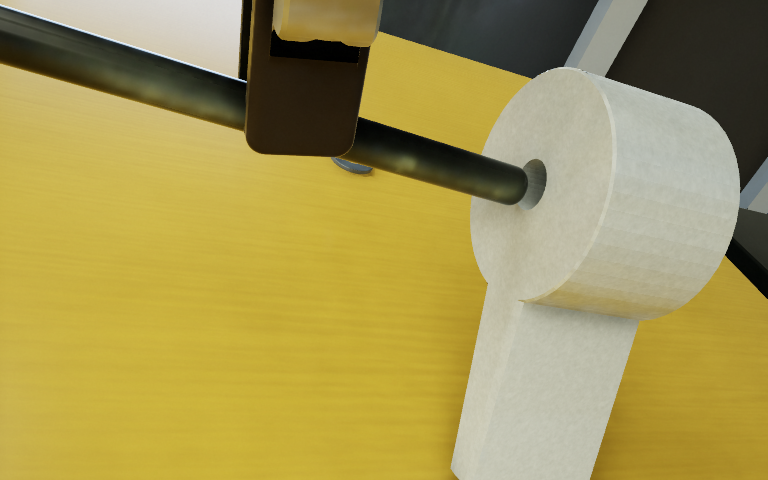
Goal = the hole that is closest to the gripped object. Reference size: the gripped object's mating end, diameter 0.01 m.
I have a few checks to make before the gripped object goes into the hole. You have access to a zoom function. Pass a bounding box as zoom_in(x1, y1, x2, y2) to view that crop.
zoom_in(410, 120, 580, 290)
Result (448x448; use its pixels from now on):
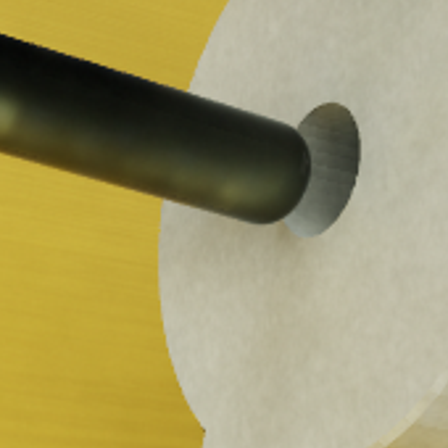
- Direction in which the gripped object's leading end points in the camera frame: [0.88, 0.20, 0.43]
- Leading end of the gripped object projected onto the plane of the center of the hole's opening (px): (310, 184)

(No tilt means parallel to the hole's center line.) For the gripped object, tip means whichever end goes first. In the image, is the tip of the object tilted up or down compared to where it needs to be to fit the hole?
down

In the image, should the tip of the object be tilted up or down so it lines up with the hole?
up
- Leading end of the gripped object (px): (290, 180)
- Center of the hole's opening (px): (318, 169)
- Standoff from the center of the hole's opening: 2.2 mm

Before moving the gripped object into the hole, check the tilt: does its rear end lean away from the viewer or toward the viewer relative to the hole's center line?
Toward

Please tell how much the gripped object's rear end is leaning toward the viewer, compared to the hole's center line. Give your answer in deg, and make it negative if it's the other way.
+2.8
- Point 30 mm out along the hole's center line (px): (36, 103)

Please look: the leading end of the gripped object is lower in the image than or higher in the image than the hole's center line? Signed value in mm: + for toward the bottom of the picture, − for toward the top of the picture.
+1.5

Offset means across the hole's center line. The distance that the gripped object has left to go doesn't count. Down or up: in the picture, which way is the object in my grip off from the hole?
down
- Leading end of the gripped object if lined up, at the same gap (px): (298, 165)
